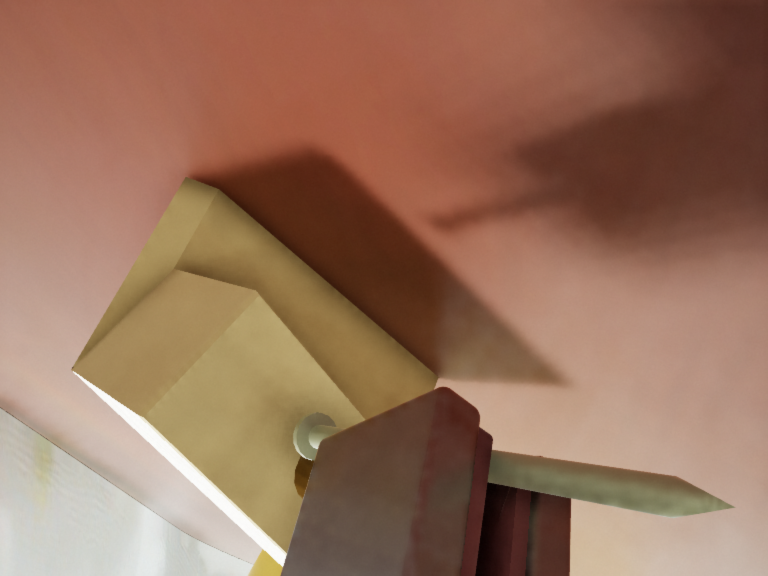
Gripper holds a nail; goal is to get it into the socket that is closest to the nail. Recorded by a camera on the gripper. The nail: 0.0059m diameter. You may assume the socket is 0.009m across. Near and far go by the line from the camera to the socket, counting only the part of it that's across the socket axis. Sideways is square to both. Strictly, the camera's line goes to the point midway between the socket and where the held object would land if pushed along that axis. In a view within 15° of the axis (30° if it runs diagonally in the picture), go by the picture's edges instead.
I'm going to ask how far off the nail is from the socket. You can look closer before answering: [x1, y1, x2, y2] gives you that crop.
[120, 306, 390, 576]
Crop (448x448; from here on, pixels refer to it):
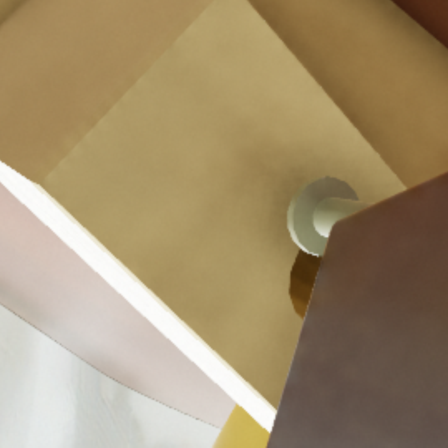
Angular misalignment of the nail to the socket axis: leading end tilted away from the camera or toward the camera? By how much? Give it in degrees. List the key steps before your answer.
Leading end at [322, 215]
10 mm back along its center line: [389, 227]
If it were straight, that would be at [396, 252]
The difference has a component of 16.1 px toward the camera
At about 11.04 px/mm, that's 16.1 / 11.04 = 1.5 mm
Its back end leans asin(1.5 / 10) = 9° that way, so its leading end points away from the camera
=> Away, 9°
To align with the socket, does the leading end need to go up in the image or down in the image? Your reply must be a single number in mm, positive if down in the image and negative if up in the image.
3.5
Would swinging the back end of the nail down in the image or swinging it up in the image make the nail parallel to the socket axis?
Down
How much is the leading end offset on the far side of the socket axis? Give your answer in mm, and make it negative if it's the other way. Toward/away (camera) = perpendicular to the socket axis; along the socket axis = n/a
-7.8
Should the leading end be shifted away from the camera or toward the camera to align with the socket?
Away
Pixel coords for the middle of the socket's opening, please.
[337, 275]
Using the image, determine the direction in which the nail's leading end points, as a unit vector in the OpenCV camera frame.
[-0.54, 0.07, 0.84]
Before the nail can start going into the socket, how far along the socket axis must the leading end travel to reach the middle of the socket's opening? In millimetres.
5.0 mm
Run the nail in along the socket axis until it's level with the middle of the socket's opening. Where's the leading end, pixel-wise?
[288, 199]
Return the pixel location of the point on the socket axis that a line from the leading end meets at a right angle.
[371, 293]
